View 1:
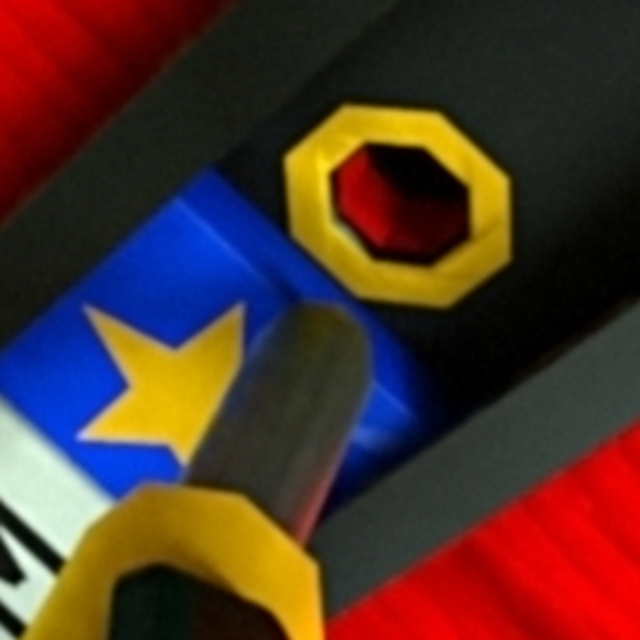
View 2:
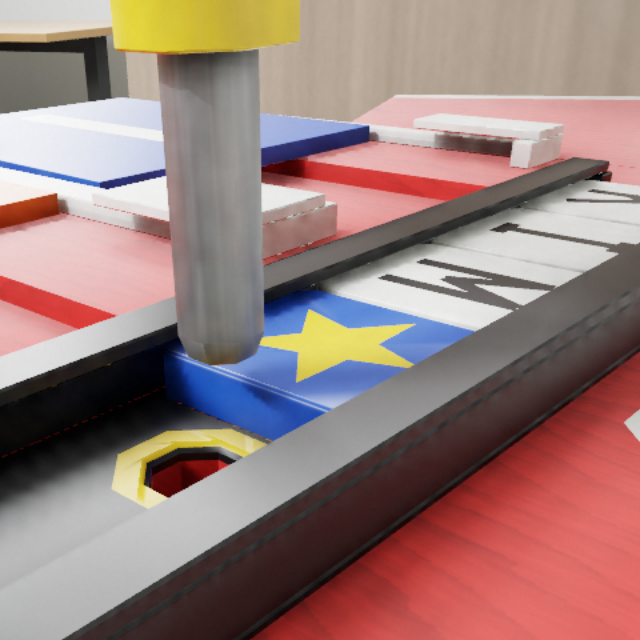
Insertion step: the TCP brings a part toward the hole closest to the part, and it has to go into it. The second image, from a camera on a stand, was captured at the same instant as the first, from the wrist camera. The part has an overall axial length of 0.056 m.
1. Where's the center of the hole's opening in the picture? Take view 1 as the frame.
(396, 208)
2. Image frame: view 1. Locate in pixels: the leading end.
(325, 339)
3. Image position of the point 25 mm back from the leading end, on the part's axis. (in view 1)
(227, 536)
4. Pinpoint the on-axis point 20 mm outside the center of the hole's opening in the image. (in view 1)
(326, 348)
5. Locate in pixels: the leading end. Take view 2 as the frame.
(222, 352)
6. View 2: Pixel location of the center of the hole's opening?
(197, 468)
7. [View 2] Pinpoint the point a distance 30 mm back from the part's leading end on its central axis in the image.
(207, 43)
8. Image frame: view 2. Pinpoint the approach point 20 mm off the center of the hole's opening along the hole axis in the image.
(188, 289)
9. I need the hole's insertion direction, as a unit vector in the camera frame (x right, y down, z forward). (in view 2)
[0.03, 0.87, 0.50]
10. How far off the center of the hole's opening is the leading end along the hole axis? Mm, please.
11 mm
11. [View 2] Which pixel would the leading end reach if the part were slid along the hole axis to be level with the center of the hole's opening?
(225, 442)
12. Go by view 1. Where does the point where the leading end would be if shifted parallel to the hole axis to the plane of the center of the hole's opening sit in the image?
(363, 264)
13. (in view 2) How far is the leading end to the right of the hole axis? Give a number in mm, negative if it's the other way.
3
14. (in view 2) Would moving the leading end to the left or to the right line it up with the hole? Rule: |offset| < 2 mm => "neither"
left
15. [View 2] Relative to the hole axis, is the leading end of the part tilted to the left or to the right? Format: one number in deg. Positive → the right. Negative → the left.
1
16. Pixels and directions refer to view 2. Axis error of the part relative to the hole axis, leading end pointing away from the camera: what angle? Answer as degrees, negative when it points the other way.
1
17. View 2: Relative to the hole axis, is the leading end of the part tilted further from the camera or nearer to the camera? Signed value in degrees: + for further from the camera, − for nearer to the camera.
1
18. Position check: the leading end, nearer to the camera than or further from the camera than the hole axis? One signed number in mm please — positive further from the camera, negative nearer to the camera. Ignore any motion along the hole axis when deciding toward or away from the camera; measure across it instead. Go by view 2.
6
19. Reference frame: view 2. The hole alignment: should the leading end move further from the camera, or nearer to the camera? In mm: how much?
nearer, 6 mm
